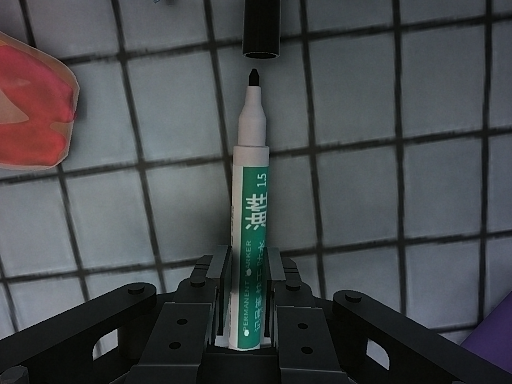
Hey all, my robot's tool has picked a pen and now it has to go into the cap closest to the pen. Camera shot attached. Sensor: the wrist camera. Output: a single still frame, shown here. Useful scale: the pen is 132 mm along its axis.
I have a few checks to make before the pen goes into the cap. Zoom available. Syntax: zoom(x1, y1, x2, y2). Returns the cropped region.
zoom(210, 20, 330, 140)
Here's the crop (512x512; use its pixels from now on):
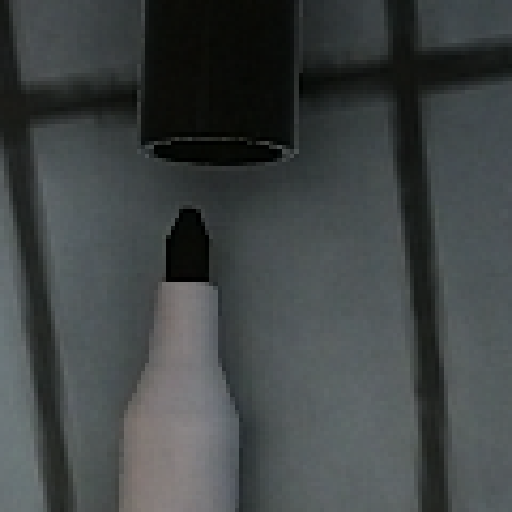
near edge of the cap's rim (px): (218,140)
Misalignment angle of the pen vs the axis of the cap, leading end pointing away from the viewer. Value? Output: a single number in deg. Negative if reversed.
1
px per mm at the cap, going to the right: 10.7
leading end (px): (189,208)
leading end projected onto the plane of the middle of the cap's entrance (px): (190,156)
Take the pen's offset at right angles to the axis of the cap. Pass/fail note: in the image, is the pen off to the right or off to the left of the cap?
Off to the left
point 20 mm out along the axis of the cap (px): (210,372)
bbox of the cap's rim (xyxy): [154, 140, 280, 164]
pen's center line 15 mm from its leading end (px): (183,369)
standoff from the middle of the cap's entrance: 5 mm
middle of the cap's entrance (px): (217,152)
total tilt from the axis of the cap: 1 degree
